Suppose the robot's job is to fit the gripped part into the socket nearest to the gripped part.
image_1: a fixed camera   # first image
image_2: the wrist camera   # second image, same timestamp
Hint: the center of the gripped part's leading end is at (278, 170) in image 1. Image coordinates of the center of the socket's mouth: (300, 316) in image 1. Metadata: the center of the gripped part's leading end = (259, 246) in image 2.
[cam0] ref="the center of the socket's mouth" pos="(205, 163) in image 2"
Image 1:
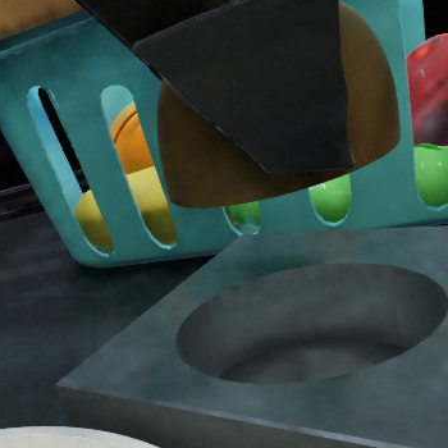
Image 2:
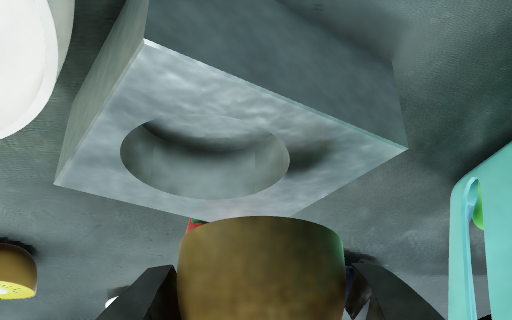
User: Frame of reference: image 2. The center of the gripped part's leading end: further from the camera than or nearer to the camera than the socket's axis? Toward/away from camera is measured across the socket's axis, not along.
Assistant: Further

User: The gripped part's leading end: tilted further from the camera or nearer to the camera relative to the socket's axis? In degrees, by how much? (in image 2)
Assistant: Further, 1°
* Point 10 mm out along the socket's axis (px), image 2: (203, 192)
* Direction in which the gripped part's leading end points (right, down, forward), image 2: [-0.02, -0.86, 0.52]
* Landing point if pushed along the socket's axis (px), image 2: (258, 165)
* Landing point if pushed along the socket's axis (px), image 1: (297, 283)

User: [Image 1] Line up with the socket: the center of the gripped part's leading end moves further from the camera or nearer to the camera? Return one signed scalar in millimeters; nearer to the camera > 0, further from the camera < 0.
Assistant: 17

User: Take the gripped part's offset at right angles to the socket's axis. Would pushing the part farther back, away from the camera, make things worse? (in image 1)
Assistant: Yes
